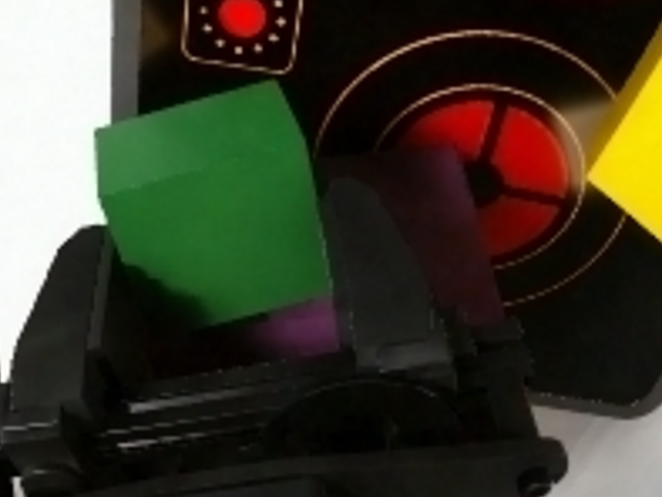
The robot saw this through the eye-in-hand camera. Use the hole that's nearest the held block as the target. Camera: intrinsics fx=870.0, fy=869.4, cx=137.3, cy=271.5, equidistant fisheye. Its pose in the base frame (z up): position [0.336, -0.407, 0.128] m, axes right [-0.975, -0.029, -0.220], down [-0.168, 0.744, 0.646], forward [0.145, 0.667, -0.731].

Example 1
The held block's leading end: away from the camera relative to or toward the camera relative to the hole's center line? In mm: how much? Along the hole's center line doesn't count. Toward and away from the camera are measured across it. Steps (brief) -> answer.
Leading end at [233, 278], hole at [231, 378]
Gap along the axis ≈ 7.2 mm
Pushed straight in, it lands at [239, 303]
Its miss has a component of 70.3 px away from the camera
Scale that way ≈ 3.24 px/mm
Offset = 70.3 / 3.24 = 21.7 mm
Final answer: 21.7 mm away

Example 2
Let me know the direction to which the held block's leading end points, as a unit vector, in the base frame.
[-0.31, 0.95, -0.01]

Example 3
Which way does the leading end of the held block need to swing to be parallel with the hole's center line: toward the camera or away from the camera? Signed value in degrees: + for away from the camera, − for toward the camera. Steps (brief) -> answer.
Leading end at [233, 278]
30 mm back along its center line: [200, 162]
If it were straight, that would be at [203, 160]
The difference has a component of 0.6 px toward the camera
At about 2.65 px/mm, that's 0.6 / 2.65 = 0.2 mm
Its back end leans asin(0.2 / 30) = 0° that way
Final answer: 0

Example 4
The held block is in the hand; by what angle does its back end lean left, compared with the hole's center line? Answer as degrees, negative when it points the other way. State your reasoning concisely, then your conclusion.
Leading end at [233, 278]
30 mm back along its center line: [200, 162]
If it were straight, that would be at [203, 160]
The difference has a component of 3.3 px left
At about 5.17 px/mm, that's 3.3 / 5.17 = 0.6 mm
Its back end leans asin(0.6 / 30) = 1° that way, so its leading end points right
Final answer: 1

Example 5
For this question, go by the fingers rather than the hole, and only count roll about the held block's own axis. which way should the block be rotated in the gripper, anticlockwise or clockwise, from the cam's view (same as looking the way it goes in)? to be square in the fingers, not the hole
clockwise

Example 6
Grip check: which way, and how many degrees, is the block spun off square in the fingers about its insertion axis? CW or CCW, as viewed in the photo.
CCW 7°

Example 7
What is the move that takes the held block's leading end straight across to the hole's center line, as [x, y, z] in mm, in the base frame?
[-1.4, -0.4, 22.4]

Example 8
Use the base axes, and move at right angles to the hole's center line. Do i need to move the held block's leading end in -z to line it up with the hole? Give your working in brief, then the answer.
Move right ≈ -5.6 mm, along [-0.91, -0.28, -0.31]
Move away from the camera ≈ -21.7 mm, along [0.30, 0.09, -0.95]
z: -5.6 × -0.31 + -21.7 × -0.95 = 22.4 mm
Final answer: No

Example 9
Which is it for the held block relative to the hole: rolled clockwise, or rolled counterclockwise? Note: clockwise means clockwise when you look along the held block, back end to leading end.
Counterclockwise

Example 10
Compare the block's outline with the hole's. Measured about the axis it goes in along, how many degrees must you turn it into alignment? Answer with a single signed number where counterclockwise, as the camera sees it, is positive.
-12 degrees

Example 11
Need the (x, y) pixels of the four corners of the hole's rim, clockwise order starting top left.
[139, 335], [336, 315], [340, 427], [117, 443]

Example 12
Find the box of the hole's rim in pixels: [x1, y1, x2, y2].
[117, 315, 340, 443]

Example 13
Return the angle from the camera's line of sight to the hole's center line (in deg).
45

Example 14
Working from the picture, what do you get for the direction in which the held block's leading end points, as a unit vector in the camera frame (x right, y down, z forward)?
[0.28, 0.75, 0.60]

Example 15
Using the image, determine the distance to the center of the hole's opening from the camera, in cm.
17.4 cm
